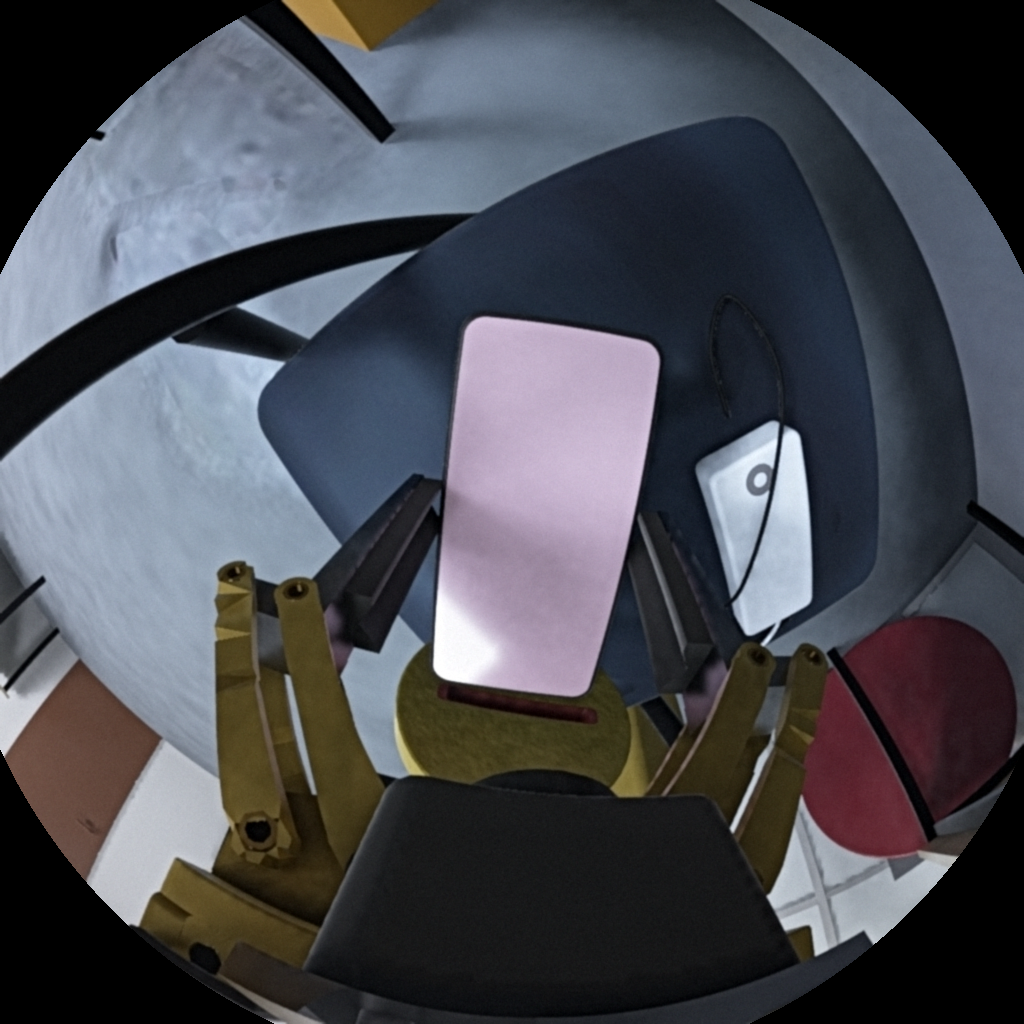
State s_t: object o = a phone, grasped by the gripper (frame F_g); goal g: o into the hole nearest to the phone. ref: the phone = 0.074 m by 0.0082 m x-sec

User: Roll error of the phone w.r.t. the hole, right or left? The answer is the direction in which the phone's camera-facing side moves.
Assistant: Left
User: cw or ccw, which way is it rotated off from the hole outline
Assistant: cw
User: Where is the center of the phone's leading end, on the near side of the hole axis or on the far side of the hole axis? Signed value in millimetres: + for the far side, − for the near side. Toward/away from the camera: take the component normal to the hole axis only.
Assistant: -7.8
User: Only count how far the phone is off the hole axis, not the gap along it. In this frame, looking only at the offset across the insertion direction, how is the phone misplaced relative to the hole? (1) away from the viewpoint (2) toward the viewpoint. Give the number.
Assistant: 2
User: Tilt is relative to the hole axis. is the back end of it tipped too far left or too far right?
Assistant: left
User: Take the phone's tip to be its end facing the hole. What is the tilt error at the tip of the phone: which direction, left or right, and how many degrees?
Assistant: Right, 10°
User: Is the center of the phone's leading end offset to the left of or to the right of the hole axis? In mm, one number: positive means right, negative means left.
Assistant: -8.4
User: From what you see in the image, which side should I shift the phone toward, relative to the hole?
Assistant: The right
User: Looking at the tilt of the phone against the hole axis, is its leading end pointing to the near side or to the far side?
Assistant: Near side
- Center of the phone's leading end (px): x=509, y=687
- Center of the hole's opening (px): x=520, y=706
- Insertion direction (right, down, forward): [-0.24, 0.87, 0.44]
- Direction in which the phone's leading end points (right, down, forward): [-0.13, 0.96, 0.26]
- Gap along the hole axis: 20.4 mm
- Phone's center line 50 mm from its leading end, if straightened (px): x=540, y=610
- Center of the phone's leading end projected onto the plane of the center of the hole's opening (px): x=499, y=711
